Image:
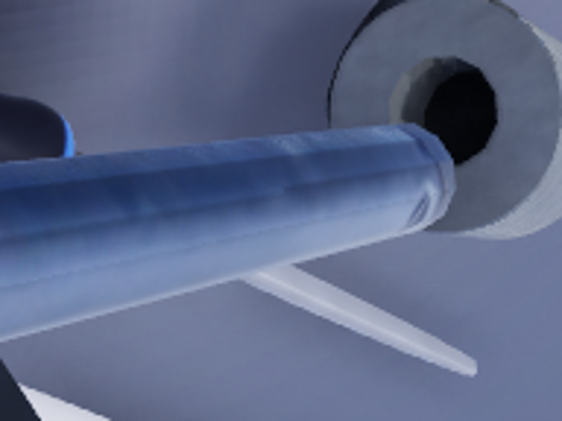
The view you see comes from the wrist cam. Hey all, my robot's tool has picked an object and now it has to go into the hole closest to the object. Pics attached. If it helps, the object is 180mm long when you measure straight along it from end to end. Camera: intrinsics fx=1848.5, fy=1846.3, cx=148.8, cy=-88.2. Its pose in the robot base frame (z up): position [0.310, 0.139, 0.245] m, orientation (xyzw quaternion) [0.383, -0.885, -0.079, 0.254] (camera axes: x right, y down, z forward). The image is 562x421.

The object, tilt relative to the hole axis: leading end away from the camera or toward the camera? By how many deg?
1° toward
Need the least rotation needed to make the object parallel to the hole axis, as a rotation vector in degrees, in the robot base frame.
[3, 3, -6]
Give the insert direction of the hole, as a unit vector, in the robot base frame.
[-0.81, -0.21, -0.55]
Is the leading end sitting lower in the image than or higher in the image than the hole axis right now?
Lower
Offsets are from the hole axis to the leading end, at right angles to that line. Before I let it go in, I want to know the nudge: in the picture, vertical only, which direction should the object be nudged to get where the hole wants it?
Up
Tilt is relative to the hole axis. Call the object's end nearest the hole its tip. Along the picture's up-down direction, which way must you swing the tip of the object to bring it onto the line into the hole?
Downward
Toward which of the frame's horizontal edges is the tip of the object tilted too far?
Toward the top edge
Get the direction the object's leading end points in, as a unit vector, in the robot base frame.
[-0.76, -0.32, -0.57]
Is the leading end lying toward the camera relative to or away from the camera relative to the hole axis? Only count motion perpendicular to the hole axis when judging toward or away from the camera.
Toward
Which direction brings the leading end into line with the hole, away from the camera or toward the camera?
Away
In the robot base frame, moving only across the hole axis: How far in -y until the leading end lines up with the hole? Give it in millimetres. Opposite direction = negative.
7
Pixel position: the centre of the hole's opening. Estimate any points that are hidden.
(442, 111)
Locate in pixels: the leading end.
(403, 177)
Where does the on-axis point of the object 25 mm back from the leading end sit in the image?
(335, 189)
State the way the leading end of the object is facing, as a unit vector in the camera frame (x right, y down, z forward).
[0.45, 0.07, 0.89]
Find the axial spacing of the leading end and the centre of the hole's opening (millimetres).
22
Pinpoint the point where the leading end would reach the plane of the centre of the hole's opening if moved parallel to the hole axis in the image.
(447, 186)
